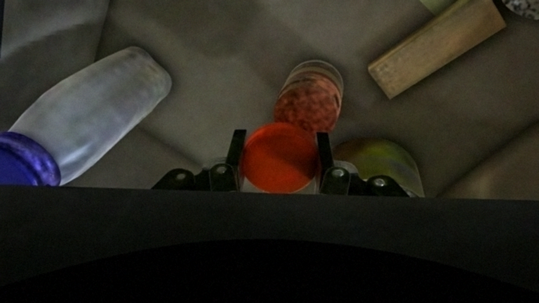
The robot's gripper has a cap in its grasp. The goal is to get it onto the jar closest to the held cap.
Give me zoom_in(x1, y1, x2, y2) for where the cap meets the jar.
zoom_in(220, 40, 390, 210)
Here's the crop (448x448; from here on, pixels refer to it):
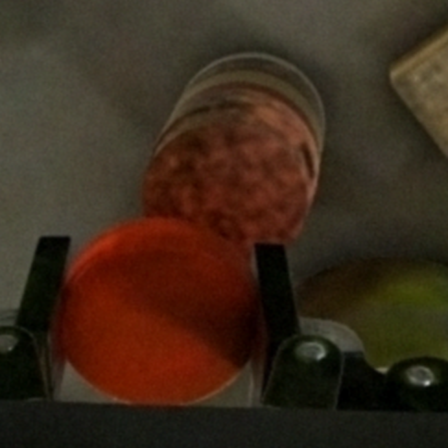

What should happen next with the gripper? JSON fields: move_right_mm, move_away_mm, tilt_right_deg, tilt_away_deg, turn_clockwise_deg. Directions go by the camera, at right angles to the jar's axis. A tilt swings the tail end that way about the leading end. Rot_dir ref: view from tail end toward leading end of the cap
{"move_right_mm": 7.4, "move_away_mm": -12.1, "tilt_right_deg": -8, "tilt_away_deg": 2, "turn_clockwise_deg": 0}
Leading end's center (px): (159, 304)
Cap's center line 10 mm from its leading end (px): (158, 330)
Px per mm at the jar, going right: 4.2
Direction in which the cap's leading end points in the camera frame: [0.06, -0.54, 0.84]
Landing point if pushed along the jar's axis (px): (181, 235)
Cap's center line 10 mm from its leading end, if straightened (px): (151, 330)
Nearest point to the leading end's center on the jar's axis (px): (205, 269)
